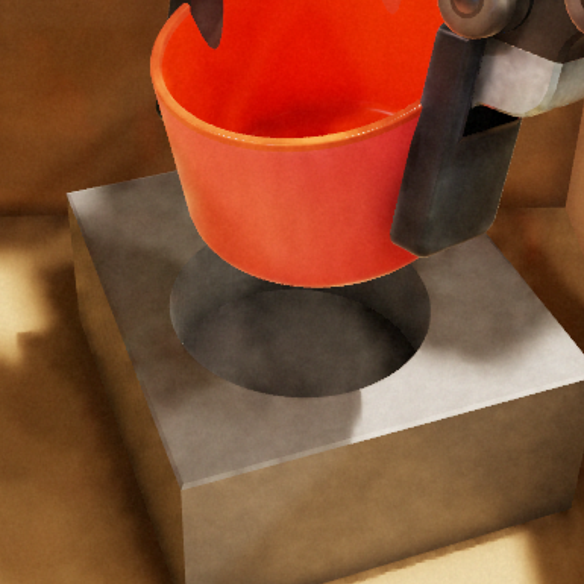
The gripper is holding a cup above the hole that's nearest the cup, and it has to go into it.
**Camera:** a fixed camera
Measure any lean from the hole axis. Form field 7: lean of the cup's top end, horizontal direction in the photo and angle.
Left, 8°
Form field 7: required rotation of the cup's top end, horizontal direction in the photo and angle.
Right, 8°
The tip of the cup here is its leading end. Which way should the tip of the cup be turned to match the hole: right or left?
Left
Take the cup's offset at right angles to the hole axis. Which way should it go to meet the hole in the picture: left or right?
Left
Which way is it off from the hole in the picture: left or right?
Right
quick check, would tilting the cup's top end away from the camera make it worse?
no
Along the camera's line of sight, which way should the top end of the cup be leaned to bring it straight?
Away from the camera
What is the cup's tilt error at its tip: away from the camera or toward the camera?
The tip is off by 6° away from the camera.
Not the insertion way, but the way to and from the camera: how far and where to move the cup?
16.2 mm farther from the camera
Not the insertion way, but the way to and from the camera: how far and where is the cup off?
16.2 mm too close to the camera
